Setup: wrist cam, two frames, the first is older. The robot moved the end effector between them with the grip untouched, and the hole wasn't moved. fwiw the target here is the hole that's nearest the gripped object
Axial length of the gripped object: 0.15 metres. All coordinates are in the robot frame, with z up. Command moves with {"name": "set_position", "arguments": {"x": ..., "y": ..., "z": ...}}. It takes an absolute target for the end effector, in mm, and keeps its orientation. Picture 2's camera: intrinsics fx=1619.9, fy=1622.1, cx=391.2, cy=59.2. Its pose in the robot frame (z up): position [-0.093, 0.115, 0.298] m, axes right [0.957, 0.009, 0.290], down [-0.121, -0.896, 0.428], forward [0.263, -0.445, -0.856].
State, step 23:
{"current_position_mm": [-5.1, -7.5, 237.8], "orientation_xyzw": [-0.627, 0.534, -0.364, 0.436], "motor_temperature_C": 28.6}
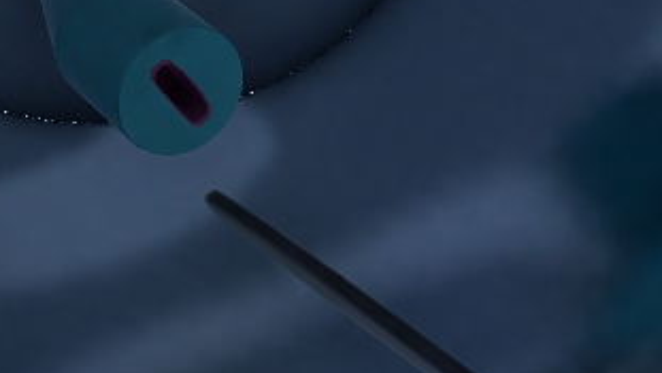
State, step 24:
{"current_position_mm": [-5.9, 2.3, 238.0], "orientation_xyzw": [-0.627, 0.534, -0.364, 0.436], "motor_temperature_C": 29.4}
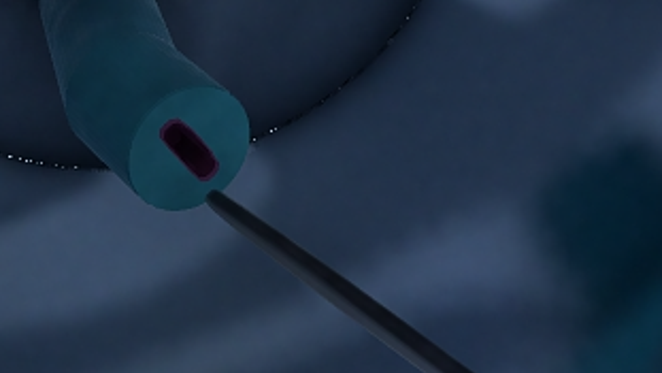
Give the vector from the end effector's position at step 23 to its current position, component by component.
[-0.8, 9.8, 0.2]

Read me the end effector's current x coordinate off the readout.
-5.9

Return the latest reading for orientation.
[-0.627, 0.534, -0.364, 0.436]

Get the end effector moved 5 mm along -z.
{"name": "set_position", "arguments": {"x": -5.9, "y": 2.3, "z": 233.0}}
